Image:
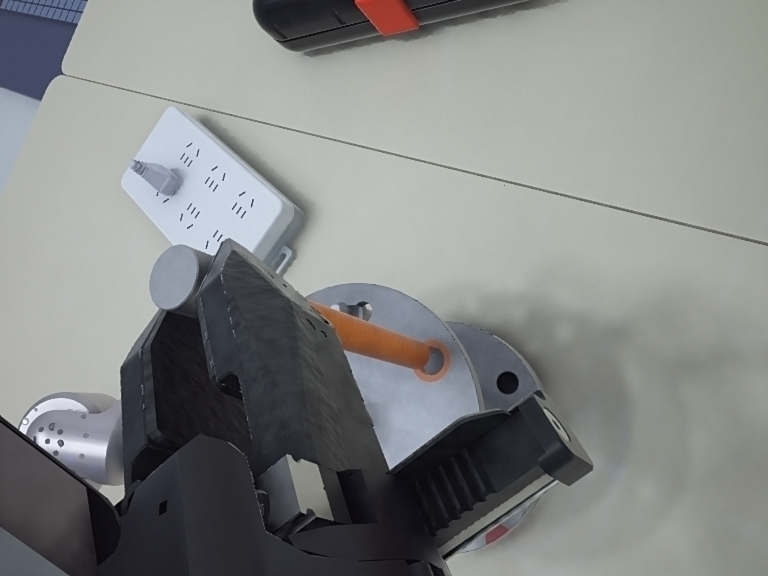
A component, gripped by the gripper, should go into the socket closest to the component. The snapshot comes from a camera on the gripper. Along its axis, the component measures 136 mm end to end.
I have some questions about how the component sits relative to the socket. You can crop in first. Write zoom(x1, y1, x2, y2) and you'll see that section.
zoom(370, 310, 480, 420)
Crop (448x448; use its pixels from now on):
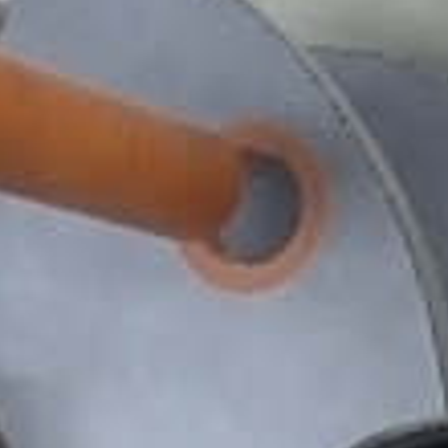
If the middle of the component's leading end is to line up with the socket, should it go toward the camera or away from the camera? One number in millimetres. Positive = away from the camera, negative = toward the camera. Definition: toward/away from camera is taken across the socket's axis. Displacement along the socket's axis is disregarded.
-3
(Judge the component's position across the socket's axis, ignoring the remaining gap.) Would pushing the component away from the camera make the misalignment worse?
Yes
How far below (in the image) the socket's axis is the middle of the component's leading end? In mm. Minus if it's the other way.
-1
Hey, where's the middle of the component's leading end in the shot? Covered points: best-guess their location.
[206, 189]
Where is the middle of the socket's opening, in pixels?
[247, 206]
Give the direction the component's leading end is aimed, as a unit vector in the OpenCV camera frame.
[0.48, 0.23, 0.85]
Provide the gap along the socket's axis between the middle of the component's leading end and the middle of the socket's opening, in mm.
5 mm
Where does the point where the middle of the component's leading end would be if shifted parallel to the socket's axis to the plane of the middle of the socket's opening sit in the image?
[225, 194]
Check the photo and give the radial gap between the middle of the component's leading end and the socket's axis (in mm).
3 mm
